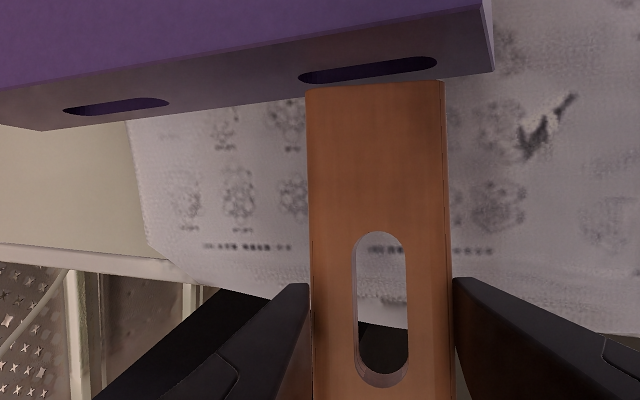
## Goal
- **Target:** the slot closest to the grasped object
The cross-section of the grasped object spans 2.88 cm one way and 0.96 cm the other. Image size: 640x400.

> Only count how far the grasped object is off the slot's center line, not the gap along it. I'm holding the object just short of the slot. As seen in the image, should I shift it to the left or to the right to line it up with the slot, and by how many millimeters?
To the left, 1.6 mm
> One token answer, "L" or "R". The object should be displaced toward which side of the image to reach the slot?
L
